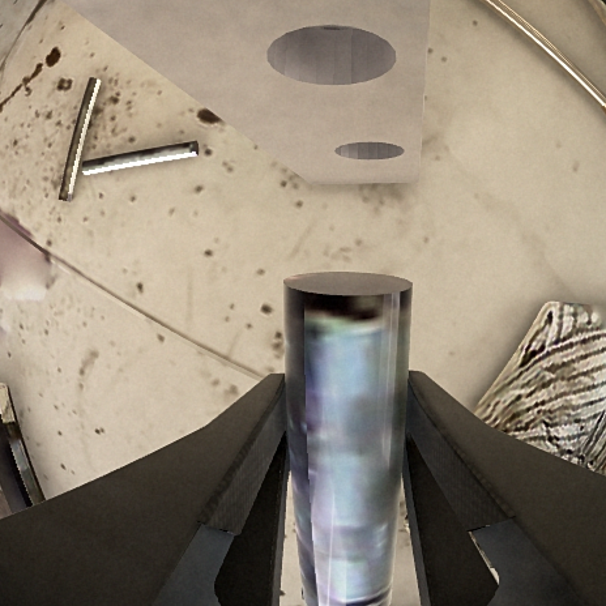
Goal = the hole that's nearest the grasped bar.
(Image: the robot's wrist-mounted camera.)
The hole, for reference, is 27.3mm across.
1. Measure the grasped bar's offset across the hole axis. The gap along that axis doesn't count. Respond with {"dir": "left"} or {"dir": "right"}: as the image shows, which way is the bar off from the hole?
{"dir": "right"}
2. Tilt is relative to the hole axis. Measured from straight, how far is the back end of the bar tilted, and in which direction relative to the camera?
7°, away from the camera
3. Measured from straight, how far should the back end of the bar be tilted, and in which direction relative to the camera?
7°, toward the camera
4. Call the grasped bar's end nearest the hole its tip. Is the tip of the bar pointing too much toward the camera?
Yes
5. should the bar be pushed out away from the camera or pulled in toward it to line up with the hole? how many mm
pulled in toward the camera, 5.8 mm
